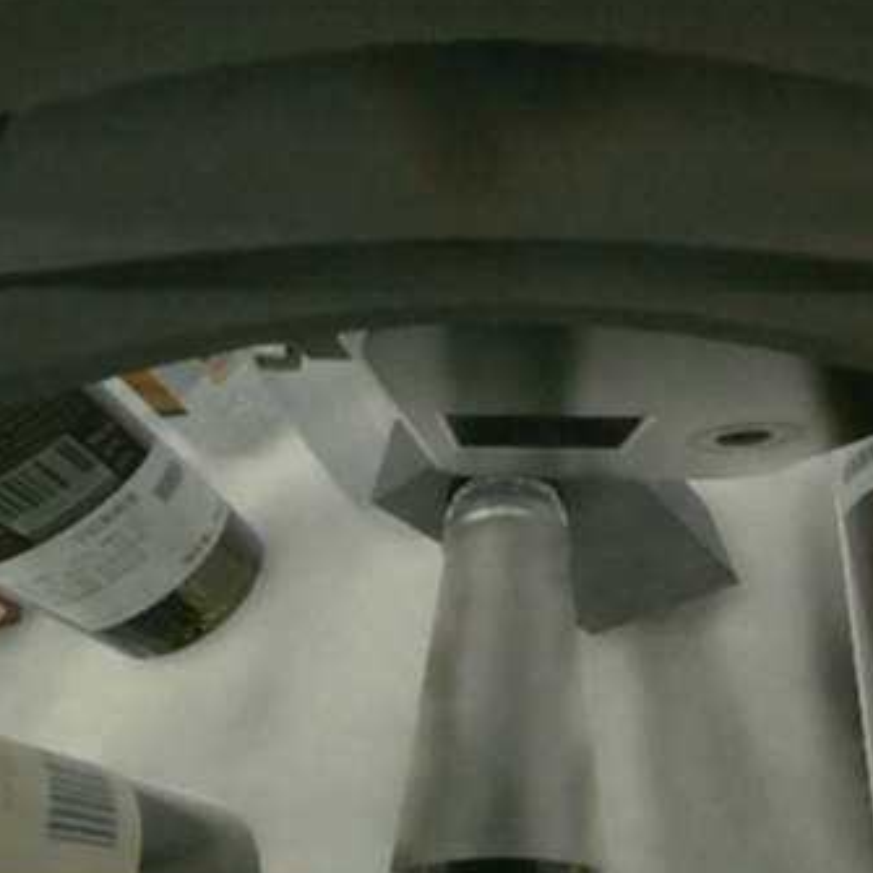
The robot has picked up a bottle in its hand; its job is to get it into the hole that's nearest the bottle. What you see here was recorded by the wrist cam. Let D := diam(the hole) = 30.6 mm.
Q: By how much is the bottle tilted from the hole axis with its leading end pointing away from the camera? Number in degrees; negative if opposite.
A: 5
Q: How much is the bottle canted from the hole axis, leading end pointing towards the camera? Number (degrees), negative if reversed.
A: -5
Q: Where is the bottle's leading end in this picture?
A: (506, 509)
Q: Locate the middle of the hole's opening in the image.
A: (505, 501)
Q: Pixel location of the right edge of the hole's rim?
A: (564, 501)
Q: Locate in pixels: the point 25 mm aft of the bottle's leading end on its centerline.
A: (505, 597)
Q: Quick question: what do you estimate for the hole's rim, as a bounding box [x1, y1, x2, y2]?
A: [445, 458, 564, 536]
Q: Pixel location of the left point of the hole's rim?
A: (445, 501)
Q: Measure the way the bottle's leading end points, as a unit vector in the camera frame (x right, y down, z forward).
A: [-0.01, -0.61, 0.79]
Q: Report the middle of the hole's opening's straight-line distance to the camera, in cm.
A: 11.6 cm
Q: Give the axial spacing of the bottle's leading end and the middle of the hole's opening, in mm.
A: 2.9
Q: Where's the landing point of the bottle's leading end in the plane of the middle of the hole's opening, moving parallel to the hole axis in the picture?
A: (506, 500)
